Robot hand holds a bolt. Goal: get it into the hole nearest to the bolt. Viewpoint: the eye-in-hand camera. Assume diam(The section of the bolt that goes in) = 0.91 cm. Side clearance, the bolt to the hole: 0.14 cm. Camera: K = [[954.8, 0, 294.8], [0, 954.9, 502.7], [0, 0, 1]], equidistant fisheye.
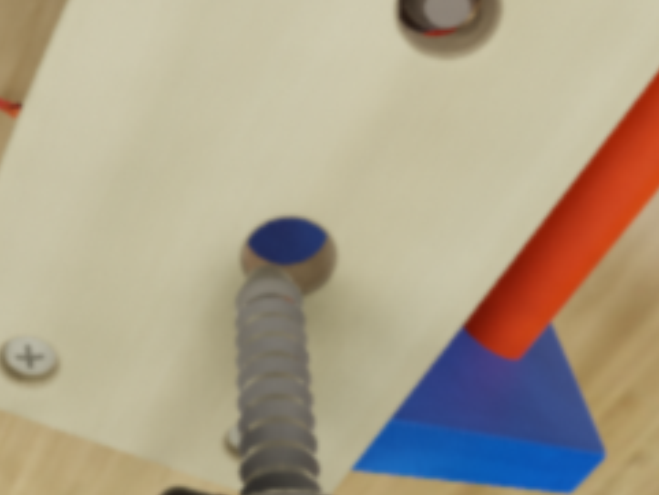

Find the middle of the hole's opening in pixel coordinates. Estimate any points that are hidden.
(288, 258)
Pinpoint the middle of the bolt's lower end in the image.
(267, 280)
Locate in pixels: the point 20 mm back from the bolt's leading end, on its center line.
(274, 390)
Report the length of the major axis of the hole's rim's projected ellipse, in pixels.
89
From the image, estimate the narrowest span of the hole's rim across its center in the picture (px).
76
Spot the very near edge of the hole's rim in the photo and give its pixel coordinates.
(286, 219)
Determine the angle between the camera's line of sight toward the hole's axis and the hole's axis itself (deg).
31
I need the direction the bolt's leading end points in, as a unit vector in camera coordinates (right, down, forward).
[-0.06, -0.82, 0.57]
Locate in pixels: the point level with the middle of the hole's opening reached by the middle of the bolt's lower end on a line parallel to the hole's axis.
(267, 269)
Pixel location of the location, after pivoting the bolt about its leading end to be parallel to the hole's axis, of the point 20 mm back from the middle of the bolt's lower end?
(272, 370)
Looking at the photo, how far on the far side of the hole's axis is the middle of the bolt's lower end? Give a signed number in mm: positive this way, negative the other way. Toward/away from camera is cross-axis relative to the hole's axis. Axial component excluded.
2
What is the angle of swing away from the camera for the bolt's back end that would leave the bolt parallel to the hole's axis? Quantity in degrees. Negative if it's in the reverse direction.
-10
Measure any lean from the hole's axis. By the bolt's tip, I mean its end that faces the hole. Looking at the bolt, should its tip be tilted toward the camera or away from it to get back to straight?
away
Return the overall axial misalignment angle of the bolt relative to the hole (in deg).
10
